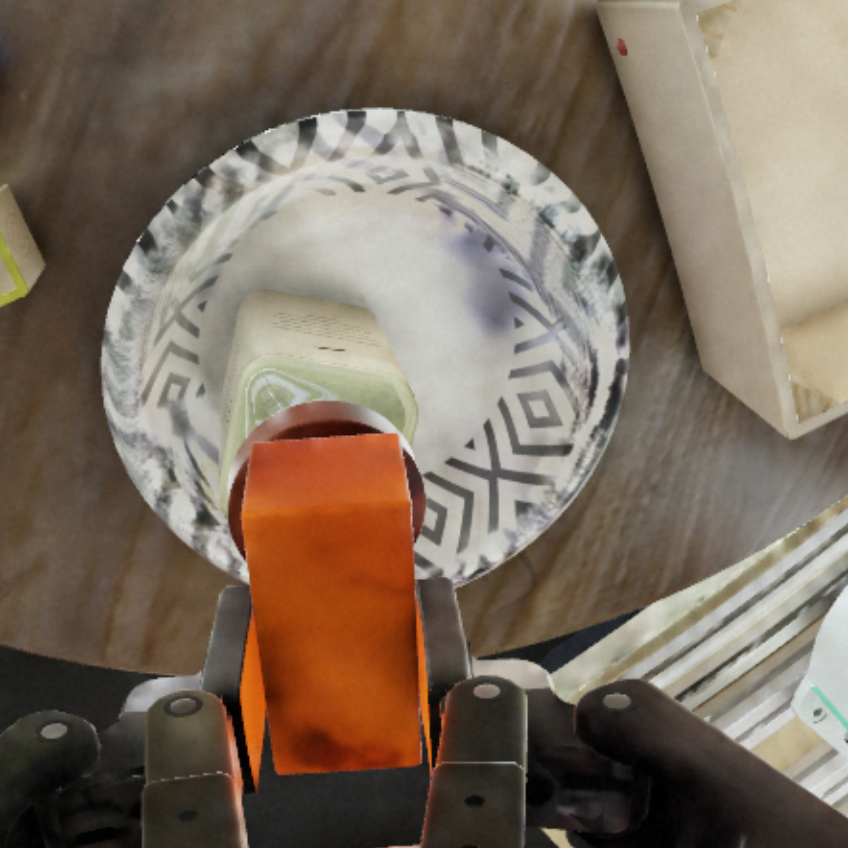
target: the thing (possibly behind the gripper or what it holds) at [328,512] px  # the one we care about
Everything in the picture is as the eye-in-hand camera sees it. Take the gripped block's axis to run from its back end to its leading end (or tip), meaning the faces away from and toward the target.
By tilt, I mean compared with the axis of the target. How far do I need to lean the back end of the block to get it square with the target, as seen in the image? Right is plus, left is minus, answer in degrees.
5°

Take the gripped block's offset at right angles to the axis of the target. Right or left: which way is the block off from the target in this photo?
It's off to the left.

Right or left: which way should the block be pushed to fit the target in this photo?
It should be pushed to the right.

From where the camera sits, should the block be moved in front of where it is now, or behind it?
in front

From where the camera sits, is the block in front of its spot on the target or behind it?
behind

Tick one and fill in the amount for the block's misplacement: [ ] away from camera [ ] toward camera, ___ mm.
Away from camera, 3.1 mm
